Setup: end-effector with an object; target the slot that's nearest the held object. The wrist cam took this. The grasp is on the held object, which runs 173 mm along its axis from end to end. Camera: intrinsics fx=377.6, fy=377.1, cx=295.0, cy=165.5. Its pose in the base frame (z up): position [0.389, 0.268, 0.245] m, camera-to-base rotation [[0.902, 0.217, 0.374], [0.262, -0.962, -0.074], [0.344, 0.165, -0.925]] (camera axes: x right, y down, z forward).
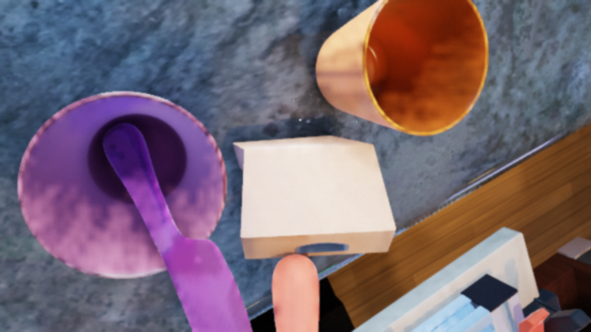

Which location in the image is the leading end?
x=295, y=256

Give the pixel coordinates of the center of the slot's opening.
x=321, y=247

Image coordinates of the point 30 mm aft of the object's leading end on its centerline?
x=297, y=315

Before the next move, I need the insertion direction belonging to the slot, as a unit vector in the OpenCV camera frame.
[-0.06, -0.75, 0.66]

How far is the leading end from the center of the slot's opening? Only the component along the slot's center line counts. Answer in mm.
1.4 mm

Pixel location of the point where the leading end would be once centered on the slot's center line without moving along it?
x=322, y=250

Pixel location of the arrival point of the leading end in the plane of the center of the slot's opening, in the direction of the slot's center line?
x=295, y=254

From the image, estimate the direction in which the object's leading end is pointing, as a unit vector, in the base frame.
[0.07, 0.62, -0.78]

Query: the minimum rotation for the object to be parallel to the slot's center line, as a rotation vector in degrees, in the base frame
[3, 2, 2]

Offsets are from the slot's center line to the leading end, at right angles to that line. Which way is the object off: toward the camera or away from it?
Away from the camera, 4.4 mm.

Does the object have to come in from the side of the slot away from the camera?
Yes

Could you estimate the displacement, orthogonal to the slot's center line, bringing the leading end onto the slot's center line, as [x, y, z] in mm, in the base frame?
[9.9, 7.7, 7.1]

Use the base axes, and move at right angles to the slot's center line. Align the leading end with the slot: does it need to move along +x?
Yes
